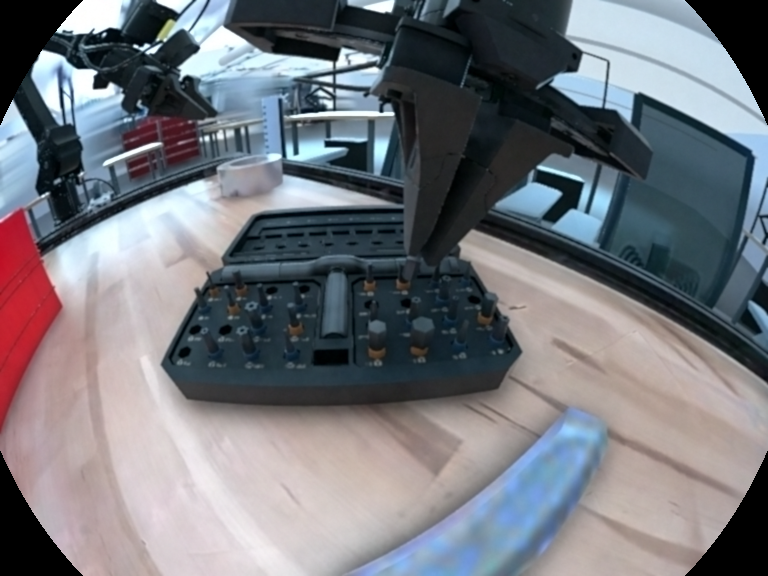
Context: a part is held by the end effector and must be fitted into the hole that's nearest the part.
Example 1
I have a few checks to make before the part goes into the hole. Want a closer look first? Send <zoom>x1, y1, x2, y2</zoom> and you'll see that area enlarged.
<zoom>370, 220, 470, 320</zoom>
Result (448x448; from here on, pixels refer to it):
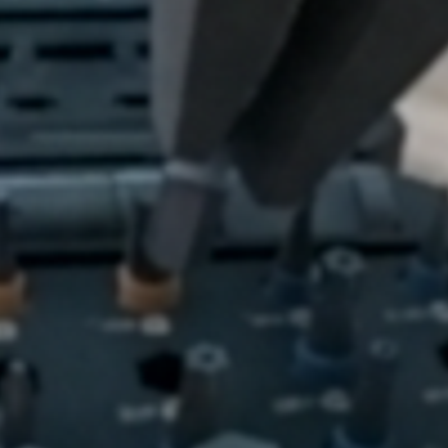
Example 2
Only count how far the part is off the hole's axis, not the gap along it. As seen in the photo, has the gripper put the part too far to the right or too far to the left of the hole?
It has put it too far to the left.
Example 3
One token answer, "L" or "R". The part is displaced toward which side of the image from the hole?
L
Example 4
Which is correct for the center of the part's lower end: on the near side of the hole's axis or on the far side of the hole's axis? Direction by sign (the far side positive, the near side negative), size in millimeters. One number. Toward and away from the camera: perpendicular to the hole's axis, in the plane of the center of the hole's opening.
2
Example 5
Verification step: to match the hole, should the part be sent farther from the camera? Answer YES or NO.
NO
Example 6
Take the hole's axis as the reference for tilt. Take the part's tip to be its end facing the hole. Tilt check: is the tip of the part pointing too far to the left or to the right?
left
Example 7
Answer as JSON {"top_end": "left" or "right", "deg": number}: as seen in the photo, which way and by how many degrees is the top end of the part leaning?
{"top_end": "right", "deg": 11}
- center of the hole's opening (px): (169, 372)
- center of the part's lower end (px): (172, 261)
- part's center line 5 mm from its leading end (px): (185, 217)
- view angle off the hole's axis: 51°
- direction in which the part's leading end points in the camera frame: [-0.25, 0.90, 0.36]
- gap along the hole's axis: 14 mm
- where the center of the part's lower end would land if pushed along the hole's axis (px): (163, 362)
